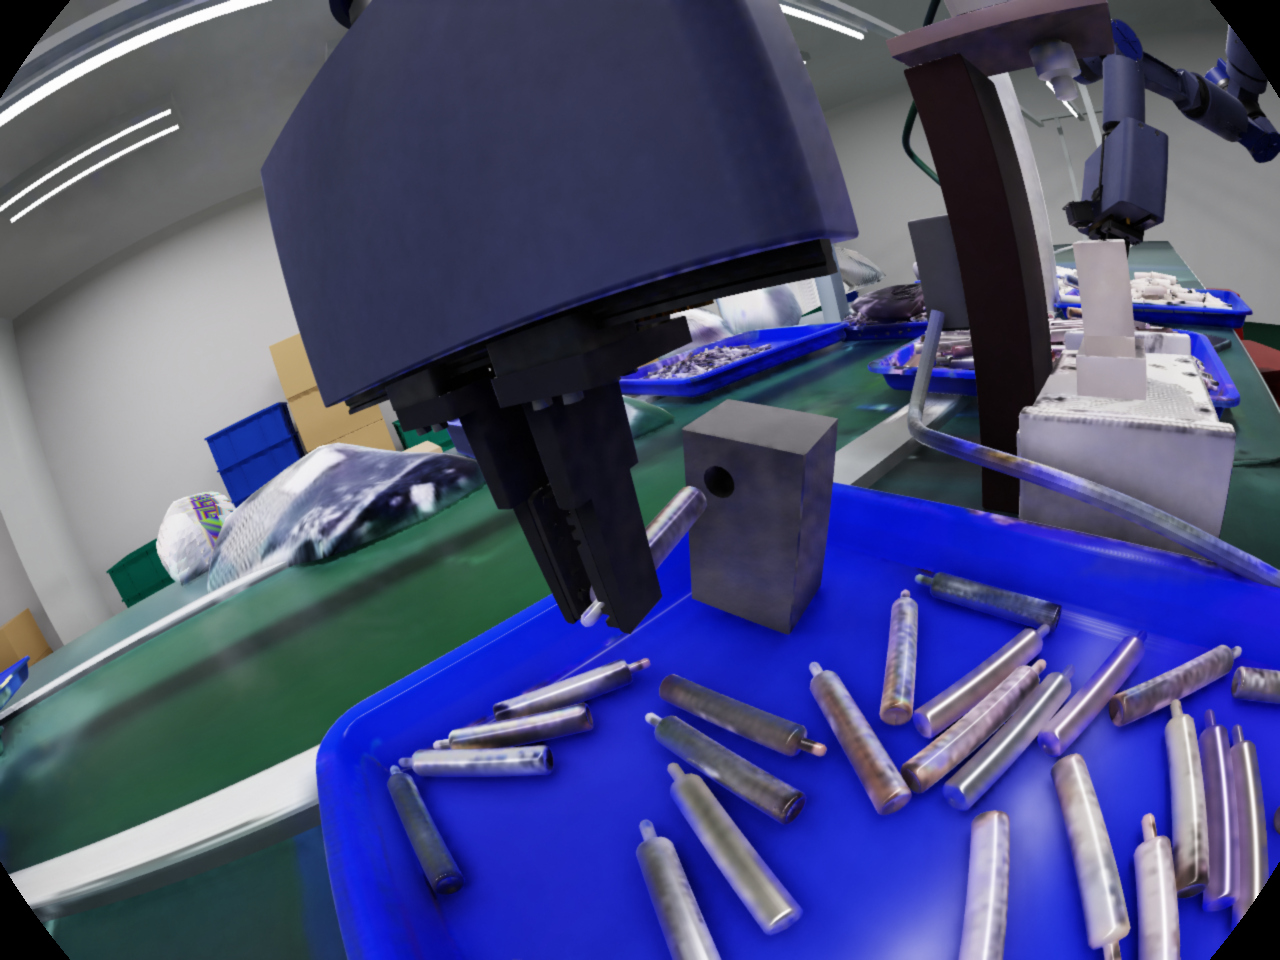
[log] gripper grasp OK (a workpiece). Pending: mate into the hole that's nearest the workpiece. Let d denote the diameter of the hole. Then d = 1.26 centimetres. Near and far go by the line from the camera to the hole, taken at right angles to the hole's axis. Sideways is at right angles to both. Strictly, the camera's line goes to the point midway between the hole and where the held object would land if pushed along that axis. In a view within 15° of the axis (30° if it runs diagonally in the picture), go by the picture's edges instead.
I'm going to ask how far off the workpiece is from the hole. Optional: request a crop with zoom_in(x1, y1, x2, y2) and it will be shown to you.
zoom_in(600, 430, 770, 600)
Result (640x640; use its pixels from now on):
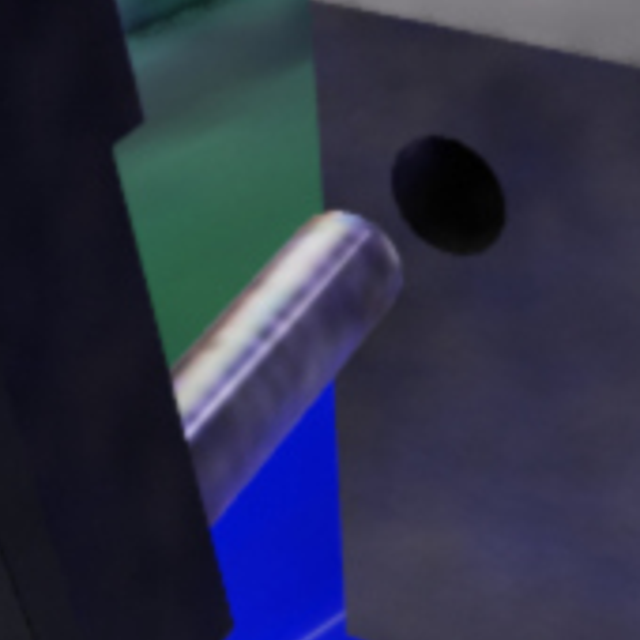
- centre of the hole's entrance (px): (447, 196)
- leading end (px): (350, 260)
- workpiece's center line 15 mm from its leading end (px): (277, 346)
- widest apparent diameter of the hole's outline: 134 px
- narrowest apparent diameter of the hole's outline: 100 px
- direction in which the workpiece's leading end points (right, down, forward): [0.50, -0.46, 0.73]
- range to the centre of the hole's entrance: 18.6 cm

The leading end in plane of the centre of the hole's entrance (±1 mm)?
no
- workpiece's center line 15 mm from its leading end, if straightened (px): (257, 339)
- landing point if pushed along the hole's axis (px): (429, 193)

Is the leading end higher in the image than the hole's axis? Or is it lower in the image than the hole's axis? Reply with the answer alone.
higher

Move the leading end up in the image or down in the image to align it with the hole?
down

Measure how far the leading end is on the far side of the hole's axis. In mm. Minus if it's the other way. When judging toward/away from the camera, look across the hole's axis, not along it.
1.6

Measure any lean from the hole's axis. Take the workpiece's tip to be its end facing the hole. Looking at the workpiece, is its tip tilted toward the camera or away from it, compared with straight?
away
